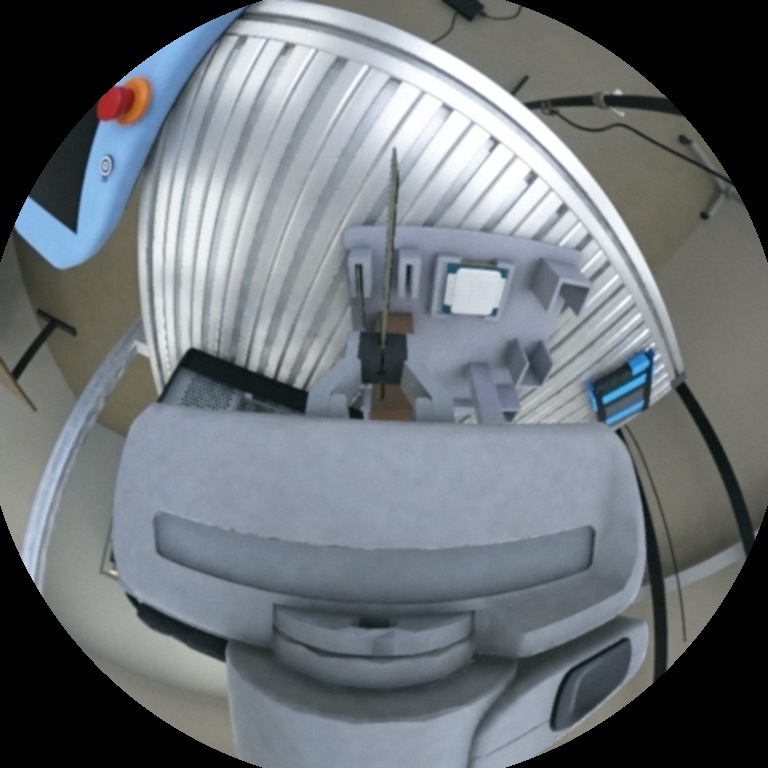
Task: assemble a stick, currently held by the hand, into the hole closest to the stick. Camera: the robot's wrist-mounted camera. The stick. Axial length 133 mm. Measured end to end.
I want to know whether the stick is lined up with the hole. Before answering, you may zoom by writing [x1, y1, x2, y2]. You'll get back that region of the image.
[190, 220, 540, 570]
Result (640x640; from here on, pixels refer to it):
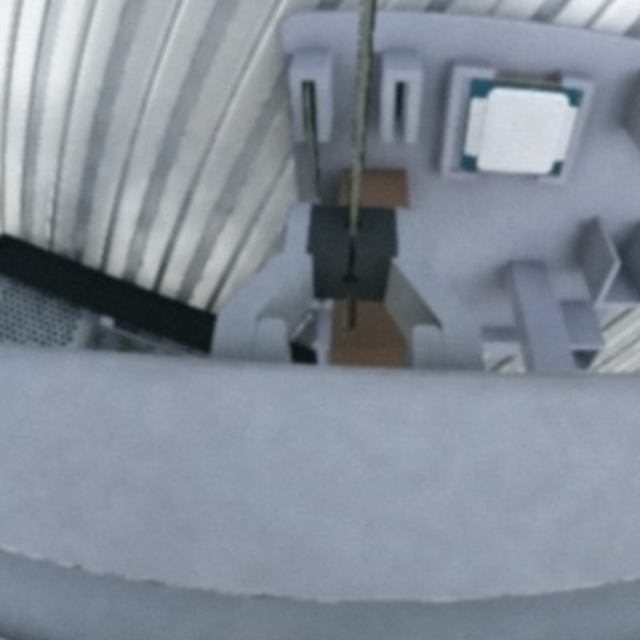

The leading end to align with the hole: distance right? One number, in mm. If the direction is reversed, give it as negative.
2

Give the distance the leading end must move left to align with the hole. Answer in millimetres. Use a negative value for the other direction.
-2

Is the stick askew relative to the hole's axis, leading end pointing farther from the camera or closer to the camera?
farther

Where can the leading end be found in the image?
(346, 314)

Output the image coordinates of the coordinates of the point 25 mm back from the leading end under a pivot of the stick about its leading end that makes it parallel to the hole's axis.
(345, 263)

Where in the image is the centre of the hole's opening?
(352, 296)

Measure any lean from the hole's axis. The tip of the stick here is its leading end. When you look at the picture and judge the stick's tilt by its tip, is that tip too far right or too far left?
The tip is too far left.

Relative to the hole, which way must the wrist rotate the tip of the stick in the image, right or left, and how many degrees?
Right, 2 degrees

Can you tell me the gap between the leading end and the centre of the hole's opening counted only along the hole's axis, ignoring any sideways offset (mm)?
10

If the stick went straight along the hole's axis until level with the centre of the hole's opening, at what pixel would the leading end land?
(346, 332)

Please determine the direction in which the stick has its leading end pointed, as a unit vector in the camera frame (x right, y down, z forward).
[-0.04, 0.52, 0.85]

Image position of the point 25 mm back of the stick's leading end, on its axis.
(349, 273)

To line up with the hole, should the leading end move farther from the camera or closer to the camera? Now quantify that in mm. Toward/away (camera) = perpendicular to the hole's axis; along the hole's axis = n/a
17 mm farther

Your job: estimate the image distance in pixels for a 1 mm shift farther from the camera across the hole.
2.0
